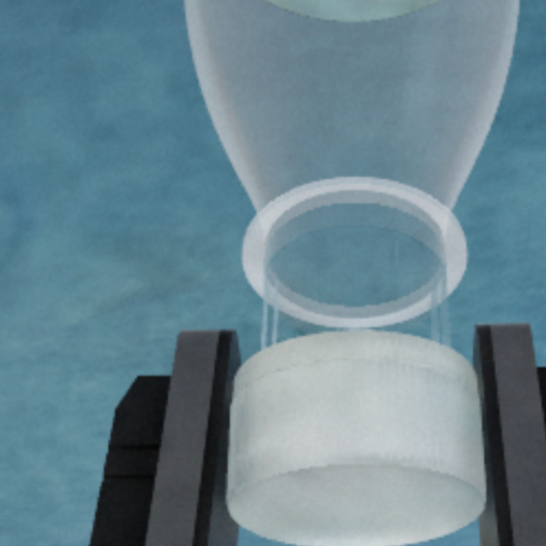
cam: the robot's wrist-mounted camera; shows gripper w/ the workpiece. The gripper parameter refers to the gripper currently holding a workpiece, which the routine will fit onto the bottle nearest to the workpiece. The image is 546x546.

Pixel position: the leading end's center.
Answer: (355, 383)
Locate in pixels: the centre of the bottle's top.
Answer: (355, 362)
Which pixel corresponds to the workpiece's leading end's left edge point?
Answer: (234, 385)
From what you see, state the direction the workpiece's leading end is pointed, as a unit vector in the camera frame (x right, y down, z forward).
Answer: [-0.03, -0.84, 0.53]
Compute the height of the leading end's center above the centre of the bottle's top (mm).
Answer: 4.5 mm
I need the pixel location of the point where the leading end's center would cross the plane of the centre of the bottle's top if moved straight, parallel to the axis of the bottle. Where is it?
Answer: (355, 354)
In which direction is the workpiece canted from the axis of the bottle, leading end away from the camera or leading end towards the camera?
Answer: Towards
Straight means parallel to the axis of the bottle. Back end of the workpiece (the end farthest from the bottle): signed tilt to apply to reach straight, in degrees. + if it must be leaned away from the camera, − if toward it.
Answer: -10°
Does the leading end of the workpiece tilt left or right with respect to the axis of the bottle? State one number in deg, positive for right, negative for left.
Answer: 0
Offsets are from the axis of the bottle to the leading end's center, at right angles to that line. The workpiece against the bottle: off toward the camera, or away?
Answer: toward the camera
